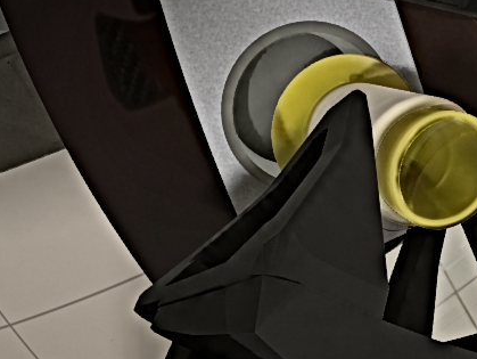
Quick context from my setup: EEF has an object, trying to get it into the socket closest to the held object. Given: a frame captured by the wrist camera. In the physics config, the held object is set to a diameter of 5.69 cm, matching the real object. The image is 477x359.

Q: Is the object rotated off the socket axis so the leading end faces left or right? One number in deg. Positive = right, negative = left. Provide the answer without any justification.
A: -2

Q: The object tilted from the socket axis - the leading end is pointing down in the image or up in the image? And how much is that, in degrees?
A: down, 3 degrees

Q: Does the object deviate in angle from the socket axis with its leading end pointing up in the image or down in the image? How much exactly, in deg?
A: down, 3 degrees

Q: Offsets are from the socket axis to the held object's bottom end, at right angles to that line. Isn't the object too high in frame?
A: No

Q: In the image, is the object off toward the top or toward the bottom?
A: Bottom
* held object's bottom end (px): (349,131)
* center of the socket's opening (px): (311,109)
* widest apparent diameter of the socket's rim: 154 px
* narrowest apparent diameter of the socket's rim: 149 px
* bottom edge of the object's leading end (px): (350,205)
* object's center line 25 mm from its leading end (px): (376,142)
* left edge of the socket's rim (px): (232,111)
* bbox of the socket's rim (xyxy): [233, 32, 384, 183]
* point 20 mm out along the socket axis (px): (326,119)
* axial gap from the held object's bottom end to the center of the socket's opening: 10.0 mm
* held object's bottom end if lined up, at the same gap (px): (318,114)
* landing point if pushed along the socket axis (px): (340,126)
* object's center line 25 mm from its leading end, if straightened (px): (374,146)
